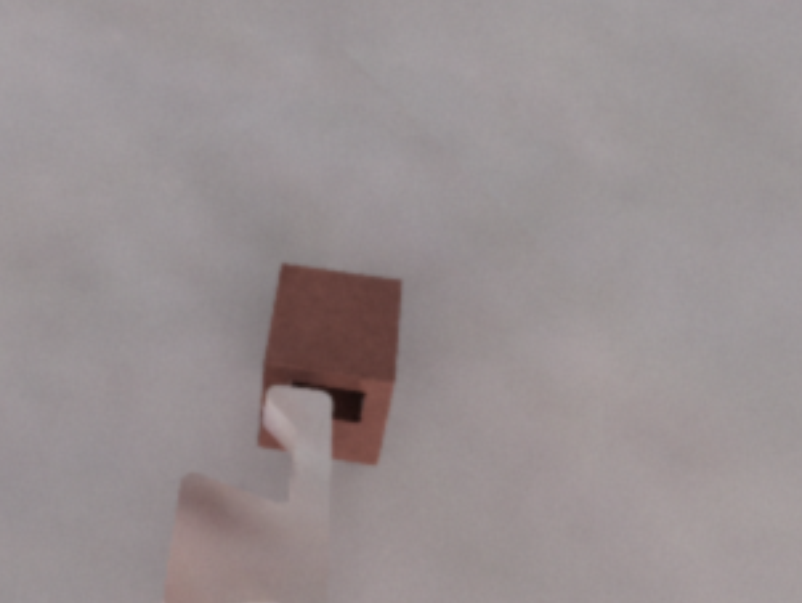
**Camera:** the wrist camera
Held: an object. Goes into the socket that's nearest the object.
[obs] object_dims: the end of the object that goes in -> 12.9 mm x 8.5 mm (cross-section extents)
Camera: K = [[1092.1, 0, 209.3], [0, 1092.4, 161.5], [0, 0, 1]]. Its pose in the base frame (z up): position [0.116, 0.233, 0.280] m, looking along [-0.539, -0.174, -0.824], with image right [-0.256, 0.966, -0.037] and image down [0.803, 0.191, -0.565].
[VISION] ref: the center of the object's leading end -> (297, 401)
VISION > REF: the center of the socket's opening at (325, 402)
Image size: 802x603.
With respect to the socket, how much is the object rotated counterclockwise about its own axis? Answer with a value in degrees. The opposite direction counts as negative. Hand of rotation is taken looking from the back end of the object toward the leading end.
-3.3

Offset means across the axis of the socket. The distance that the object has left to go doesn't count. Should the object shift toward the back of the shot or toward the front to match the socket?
Toward the back

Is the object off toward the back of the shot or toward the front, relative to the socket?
Toward the front

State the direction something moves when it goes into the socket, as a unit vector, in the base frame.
[-0.97, -0.08, -0.23]

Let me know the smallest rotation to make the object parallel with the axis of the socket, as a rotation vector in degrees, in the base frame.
[1, 3, -4]

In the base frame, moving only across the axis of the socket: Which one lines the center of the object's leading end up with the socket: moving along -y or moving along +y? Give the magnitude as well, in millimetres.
+y, 5.7 mm

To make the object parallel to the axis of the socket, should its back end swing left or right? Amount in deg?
Left, 4.3 degrees

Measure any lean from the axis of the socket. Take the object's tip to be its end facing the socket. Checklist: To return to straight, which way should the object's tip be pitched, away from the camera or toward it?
The tip should be pitched 3.2° toward the camera.

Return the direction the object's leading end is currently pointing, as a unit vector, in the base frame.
[-0.95, -0.15, -0.28]
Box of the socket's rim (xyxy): [287, 380, 365, 423]
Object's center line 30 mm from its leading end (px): (289, 536)
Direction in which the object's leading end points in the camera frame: [0.10, -0.63, 0.77]
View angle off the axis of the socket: 54.5 degrees
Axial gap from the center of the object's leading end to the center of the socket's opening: 6.5 mm
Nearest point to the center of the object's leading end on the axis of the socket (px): (322, 428)
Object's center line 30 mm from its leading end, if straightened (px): (276, 539)
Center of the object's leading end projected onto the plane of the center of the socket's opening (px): (301, 375)
